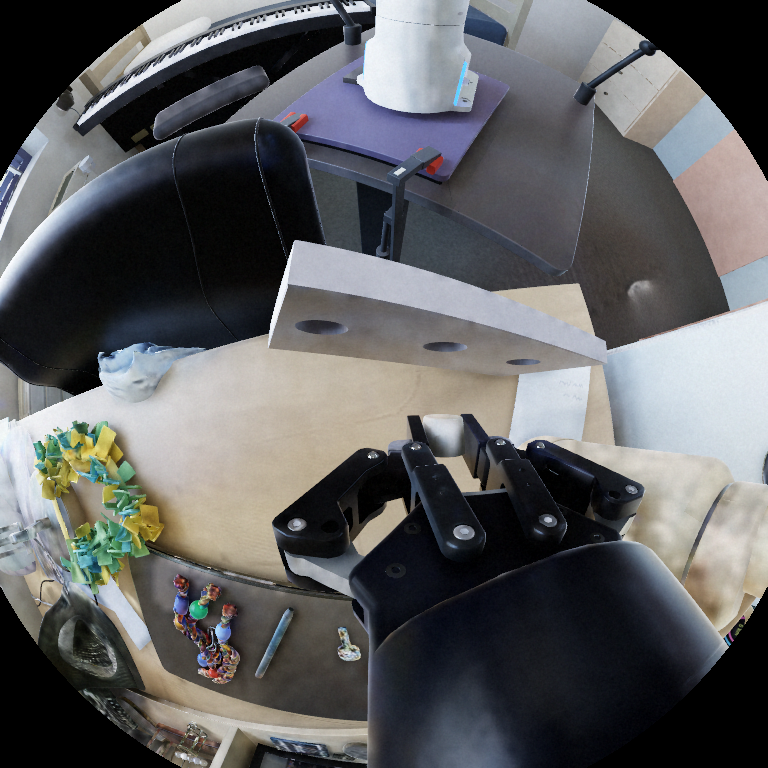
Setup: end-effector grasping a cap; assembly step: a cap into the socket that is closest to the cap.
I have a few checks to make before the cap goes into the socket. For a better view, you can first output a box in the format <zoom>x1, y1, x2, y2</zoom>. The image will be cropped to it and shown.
<zoom>360, 320, 540, 500</zoom>
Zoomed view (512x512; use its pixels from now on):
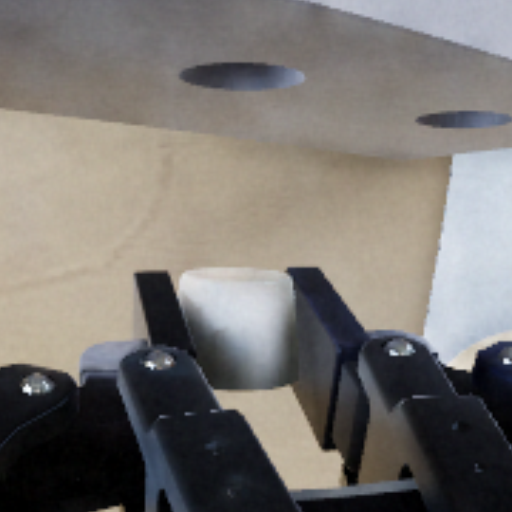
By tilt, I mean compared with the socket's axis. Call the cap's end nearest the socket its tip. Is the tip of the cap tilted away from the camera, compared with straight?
No
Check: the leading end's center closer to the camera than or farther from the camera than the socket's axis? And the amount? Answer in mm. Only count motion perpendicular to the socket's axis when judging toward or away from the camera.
Unclear from this view: somewhere between 9.0 mm closer and 2.0 mm farther. A closer look or another angle would help.
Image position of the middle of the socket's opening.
(241, 77)
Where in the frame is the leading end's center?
(236, 273)
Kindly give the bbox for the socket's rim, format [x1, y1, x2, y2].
[178, 62, 305, 90]
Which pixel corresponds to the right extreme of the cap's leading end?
(292, 274)
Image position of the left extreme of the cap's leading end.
(180, 271)
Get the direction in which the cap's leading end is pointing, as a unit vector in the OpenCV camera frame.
[0.01, -1.00, -0.01]
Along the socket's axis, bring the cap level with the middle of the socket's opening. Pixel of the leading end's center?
(241, 77)
